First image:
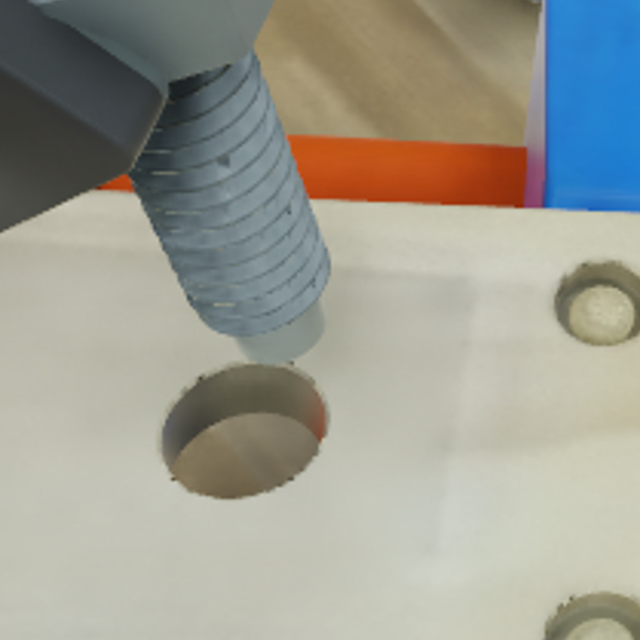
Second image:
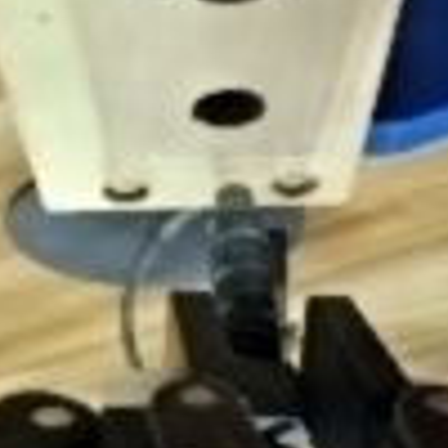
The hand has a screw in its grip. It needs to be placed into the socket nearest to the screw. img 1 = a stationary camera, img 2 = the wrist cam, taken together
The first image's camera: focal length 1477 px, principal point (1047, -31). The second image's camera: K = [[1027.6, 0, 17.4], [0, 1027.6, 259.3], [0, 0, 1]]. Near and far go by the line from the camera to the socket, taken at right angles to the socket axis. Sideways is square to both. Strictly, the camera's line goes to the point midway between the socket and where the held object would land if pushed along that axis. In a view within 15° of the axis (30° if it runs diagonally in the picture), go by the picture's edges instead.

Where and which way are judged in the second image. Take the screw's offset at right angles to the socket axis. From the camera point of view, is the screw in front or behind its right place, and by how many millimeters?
Behind, 3 mm
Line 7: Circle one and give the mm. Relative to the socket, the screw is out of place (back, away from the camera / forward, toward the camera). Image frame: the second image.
Back, away from the camera, 3 mm
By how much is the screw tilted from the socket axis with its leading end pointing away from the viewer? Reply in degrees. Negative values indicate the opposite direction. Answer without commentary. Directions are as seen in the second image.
12.1
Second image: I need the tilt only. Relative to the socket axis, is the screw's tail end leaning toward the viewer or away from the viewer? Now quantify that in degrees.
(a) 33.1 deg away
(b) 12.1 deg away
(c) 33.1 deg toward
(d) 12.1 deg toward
d
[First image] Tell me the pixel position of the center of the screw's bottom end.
(283, 331)
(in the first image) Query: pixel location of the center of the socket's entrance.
(245, 427)
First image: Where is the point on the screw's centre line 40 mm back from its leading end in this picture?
(150, 18)
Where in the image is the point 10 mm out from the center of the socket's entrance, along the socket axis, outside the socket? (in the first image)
(242, 374)
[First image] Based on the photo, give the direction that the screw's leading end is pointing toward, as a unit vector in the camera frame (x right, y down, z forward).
[-0.11, 0.73, 0.68]
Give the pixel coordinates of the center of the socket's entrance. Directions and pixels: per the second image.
(229, 109)
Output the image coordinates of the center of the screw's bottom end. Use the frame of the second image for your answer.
(233, 195)
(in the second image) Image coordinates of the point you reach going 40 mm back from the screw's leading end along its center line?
(251, 378)
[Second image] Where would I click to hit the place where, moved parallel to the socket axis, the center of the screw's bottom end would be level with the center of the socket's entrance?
(230, 119)
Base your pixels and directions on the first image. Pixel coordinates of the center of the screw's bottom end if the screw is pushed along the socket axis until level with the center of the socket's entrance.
(285, 423)
